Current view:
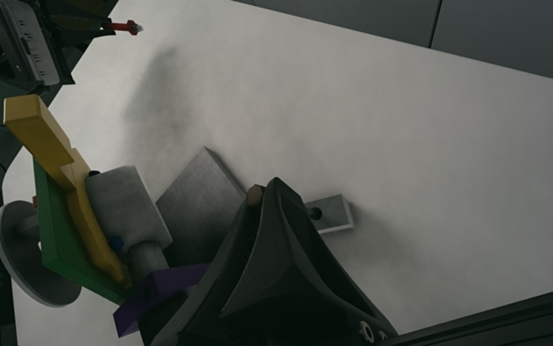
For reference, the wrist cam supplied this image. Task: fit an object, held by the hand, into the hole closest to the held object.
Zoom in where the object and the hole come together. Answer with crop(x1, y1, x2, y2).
crop(280, 170, 380, 270)
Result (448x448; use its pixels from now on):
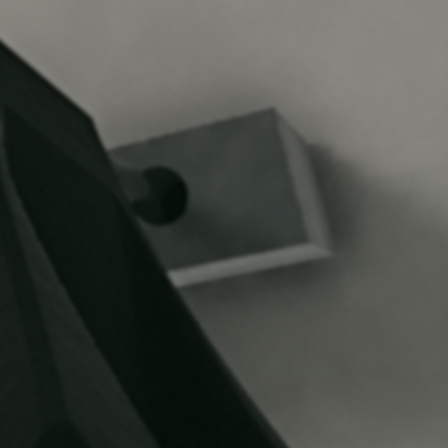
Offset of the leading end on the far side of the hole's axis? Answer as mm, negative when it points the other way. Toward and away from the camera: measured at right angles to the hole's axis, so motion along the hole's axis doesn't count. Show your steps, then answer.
Leading end at (144, 189), hole at (158, 195)
Gap along the axis ≈ 2.7 mm
Pushed straight in, it lands at (149, 191)
Its miss has a component of 10.0 px further from the camera
Scale that way ≈ 6.17 px/mm
Offset = 10.0 / 6.17 = 1.6 mm
Answer: 1.6
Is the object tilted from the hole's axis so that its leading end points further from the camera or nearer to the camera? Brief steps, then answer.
Leading end at (144, 189)
10 mm back along its center line: (112, 180)
If it were straight, that would be at (125, 182)
The difference has a component of 13.6 px further from the camera
At about 6.47 px/mm, that's 13.6 / 6.47 = 2.1 mm
Its back end leans asin(2.1 / 10) = 12° that way, so its leading end points nearer to the camera
Answer: Nearer
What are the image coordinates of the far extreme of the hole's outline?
(131, 185)
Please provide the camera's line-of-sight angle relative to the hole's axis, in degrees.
16
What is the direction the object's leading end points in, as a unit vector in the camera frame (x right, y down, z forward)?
[0.61, 0.27, 0.75]
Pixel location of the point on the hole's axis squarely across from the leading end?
(153, 194)
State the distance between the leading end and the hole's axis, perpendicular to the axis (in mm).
1.6
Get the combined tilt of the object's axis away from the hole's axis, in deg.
12
